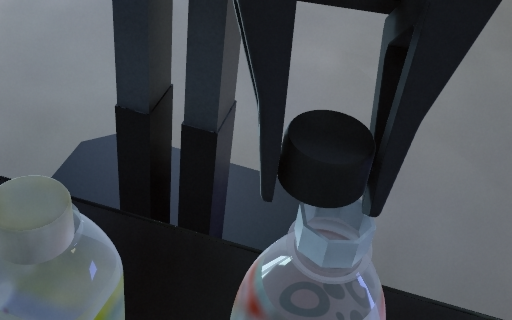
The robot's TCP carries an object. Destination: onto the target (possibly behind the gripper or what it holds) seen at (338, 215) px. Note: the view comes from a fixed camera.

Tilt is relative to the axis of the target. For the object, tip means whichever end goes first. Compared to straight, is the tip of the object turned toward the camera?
Yes
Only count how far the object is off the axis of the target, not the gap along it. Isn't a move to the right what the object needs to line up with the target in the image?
Yes
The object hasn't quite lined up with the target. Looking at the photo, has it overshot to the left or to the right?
It has overshot to the left.
